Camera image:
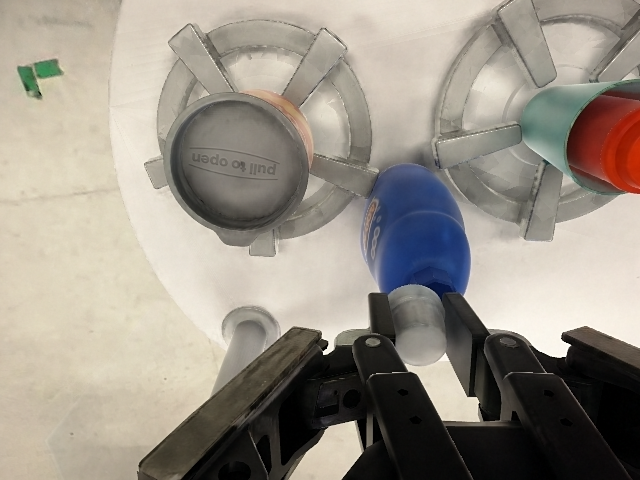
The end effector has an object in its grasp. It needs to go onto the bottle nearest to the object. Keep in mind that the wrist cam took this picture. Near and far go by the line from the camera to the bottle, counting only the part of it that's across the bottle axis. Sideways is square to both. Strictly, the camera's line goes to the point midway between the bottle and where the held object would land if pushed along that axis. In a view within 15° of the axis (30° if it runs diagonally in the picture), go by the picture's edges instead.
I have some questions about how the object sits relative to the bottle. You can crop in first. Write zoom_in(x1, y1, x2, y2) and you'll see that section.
zoom_in(340, 210, 510, 380)
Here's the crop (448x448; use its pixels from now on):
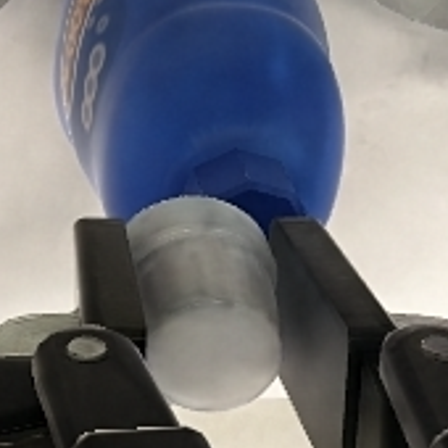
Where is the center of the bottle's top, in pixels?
(250, 235)
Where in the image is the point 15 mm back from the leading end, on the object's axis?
(204, 322)
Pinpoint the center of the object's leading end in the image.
(188, 265)
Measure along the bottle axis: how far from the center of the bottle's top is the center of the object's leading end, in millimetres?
5.0 mm
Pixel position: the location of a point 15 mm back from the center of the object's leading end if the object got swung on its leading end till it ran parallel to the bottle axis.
(204, 321)
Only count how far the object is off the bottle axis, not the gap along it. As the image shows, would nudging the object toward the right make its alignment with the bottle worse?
No
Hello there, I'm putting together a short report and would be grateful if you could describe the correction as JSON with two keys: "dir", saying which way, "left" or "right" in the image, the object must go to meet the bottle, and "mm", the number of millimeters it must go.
{"dir": "right", "mm": 10.4}
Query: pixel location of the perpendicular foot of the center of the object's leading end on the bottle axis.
(257, 252)
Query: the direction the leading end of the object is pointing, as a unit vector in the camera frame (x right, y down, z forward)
[0.05, -0.38, 0.92]
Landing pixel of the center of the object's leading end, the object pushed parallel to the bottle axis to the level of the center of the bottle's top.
(183, 248)
